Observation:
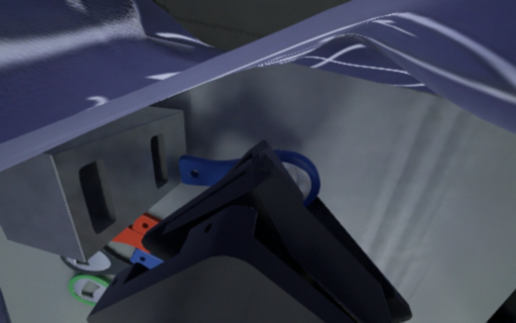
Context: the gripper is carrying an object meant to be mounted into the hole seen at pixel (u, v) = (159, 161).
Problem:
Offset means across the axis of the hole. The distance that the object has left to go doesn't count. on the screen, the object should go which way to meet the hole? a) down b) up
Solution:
b
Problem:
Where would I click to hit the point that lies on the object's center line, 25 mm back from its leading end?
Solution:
[215, 174]
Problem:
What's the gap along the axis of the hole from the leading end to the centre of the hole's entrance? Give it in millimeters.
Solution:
2 mm
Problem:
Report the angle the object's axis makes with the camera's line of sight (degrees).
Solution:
67
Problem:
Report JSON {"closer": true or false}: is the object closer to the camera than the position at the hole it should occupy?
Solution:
{"closer": false}
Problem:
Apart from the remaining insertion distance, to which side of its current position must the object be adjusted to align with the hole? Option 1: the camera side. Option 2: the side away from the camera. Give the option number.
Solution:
1
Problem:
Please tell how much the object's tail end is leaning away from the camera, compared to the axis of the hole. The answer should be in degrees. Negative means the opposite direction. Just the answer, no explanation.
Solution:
7
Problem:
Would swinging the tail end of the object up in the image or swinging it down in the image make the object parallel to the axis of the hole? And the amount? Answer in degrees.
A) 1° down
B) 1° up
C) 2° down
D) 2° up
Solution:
C
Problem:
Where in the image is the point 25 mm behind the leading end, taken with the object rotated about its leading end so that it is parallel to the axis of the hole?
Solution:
[213, 175]
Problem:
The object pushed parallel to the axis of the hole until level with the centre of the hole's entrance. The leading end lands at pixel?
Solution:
[177, 168]
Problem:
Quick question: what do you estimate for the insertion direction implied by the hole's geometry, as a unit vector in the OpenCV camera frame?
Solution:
[-0.97, -0.15, 0.21]
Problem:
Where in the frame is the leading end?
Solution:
[180, 169]
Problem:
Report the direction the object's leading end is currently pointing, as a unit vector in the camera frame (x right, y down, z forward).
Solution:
[-0.99, -0.14, 0.09]
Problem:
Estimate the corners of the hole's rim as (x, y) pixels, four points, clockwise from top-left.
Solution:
[149, 138], [163, 132], [168, 181], [156, 190]
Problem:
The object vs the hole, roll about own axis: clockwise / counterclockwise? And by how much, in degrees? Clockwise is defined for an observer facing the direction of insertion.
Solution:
11° counterclockwise
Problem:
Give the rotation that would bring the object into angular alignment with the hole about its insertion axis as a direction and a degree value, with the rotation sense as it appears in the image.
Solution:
clockwise 11 deg
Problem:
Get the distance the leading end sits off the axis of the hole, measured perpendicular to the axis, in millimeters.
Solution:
22
